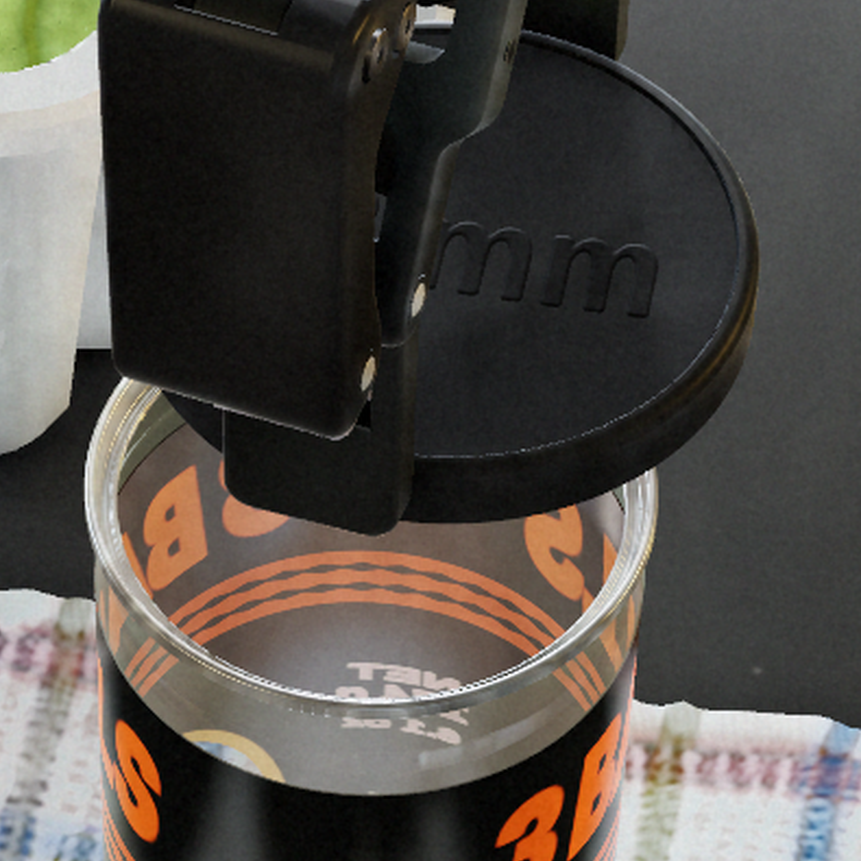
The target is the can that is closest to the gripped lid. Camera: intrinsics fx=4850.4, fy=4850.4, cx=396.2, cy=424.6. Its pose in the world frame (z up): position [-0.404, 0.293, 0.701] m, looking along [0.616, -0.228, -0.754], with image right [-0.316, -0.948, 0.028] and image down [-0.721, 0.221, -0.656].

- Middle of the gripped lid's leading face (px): (442, 286)
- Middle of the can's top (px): (371, 480)
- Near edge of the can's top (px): (360, 709)
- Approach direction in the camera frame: [-0.03, 0.66, 0.75]
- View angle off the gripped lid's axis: 43°
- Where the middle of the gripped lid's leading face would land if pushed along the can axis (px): (433, 458)

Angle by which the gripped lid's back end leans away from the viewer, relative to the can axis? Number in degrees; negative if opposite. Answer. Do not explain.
0

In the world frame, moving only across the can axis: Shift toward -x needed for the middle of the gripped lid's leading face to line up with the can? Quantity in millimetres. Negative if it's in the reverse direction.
1.3

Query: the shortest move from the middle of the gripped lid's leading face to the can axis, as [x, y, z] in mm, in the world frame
[-1.3, 8.9, 0.0]

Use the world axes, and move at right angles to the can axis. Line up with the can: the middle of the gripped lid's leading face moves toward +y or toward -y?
+y

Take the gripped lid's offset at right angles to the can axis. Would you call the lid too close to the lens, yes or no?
No

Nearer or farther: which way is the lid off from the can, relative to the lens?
Farther

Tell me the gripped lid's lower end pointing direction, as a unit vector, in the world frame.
[-0.01, 0.00, -1.00]
